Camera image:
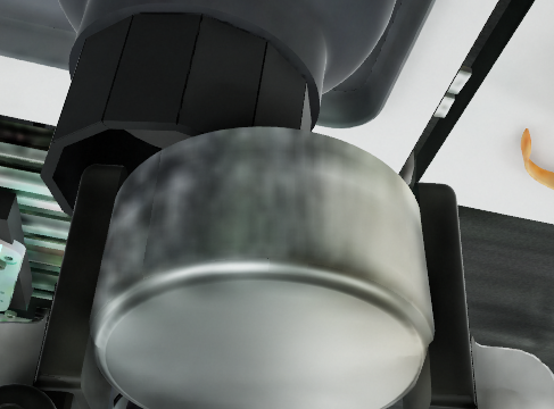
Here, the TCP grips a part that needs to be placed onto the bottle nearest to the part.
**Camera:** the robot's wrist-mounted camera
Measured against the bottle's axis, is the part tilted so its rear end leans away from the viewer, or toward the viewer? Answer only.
toward

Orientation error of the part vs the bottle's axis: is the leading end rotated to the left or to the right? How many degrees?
left, 4°

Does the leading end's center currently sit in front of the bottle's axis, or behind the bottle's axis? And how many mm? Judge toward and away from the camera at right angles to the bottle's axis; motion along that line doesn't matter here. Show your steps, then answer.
Leading end at x=267, y=235, bottle at x=170, y=200
Gap along the axis ≈ 6.0 mm
Pushed straight on, it lands at x=271, y=204
Its miss has a component of 14.5 px toward the viewer
Scale that way ≈ 3.04 px/mm
Offset = 14.5 / 3.04 = 4.8 mm
Answer: in front, 4.8 mm

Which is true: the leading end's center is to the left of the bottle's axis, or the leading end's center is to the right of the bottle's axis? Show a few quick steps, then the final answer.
Leading end at x=267, y=235, bottle at x=170, y=200
Gap along the axis ≈ 6.0 mm
Pushed straight on, it lands at x=271, y=204
Its miss has a component of 100.2 px to the right
Scale that way ≈ 5.97 px/mm
Offset = 100.2 / 5.97 = 16.8 mm
Answer: right
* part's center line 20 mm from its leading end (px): x=263, y=342
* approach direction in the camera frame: [0.11, -0.85, 0.52]
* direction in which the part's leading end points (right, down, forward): [0.00, -0.76, 0.64]
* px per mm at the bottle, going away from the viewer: 3.0
